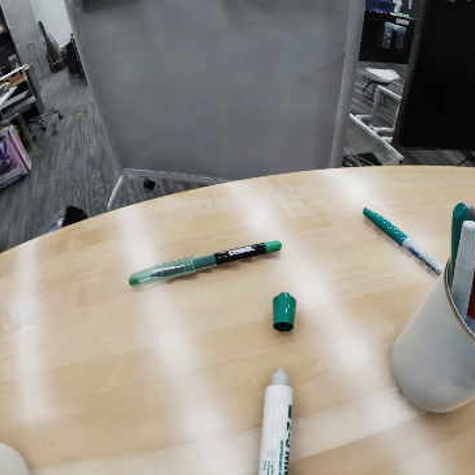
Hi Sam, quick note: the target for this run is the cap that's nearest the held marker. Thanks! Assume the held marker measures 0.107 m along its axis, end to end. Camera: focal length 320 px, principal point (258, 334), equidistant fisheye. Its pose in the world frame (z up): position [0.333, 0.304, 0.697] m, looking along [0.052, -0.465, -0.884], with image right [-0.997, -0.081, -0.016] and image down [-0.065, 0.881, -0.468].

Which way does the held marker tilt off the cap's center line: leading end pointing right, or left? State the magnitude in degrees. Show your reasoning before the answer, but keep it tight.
Leading end at (280, 366)
50 mm back along its center line: (276, 441)
If it were straight, that would be at (275, 441)
The difference has a component of 0.1 px right
At about 1.64 px/mm, that's 0.1 / 1.64 = 0.1 mm
Its back end leans asin(0.1 / 50) = 0° that way
So: 0°
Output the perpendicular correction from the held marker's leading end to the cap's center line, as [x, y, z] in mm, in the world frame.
[-0.3, 0.0, -1.0]
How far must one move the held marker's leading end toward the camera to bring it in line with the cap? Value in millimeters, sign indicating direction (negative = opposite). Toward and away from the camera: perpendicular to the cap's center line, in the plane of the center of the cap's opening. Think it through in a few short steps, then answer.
Leading end at (280, 366), cap at (283, 326)
Gap along the axis ≈ 31.0 mm
Pushed straight in, it lands at (282, 326)
Its miss has a component of 0.7 px toward the camera
Scale that way ≈ 0.69 px/mm
Offset = 0.7 / 0.69 = 1.0 mm
So: -1.0
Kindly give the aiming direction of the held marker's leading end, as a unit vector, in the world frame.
[0.00, -1.00, 0.00]
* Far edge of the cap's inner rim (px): (283, 331)
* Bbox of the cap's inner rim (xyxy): [273, 322, 292, 331]
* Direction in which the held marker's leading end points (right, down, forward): [0.08, -0.88, 0.47]
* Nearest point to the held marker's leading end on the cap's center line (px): (281, 367)
